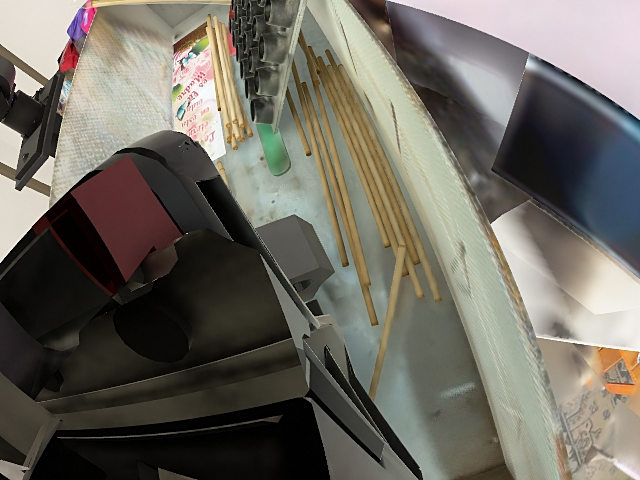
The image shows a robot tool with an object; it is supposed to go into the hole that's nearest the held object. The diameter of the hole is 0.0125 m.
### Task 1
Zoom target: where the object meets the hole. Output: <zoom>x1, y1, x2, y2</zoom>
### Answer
<zoom>230, 250, 330, 350</zoom>
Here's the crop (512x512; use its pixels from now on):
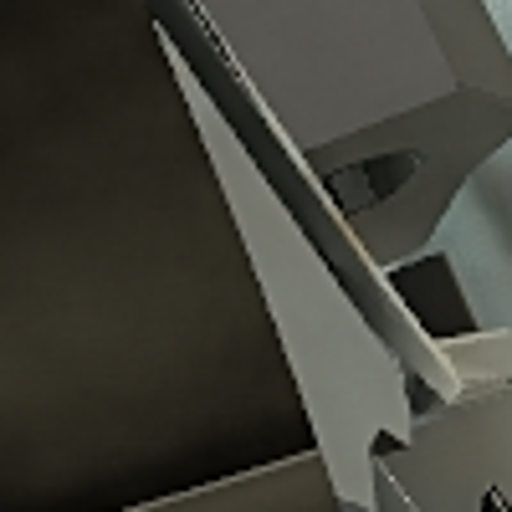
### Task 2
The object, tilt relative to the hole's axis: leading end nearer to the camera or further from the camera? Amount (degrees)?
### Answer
Nearer, 8 degrees
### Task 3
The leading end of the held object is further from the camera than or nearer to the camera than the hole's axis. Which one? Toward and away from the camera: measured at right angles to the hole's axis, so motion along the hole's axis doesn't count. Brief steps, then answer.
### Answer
Leading end at [388, 278], hole at [347, 192]
Gap along the axis ≈ 5.6 mm
Pushed straight in, it lands at [361, 217]
Its miss has a component of 28.5 px further from the camera
Scale that way ≈ 3.2 px/mm
Offset = 28.5 / 3.2 = 8.9 mm
Final answer: Further
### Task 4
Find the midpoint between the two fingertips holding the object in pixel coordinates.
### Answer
[413, 345]
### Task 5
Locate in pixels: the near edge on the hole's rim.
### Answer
[338, 172]
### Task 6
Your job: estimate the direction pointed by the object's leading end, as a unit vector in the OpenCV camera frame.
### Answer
[-0.42, -0.88, 0.23]
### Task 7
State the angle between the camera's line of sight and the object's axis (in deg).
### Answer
86 degrees
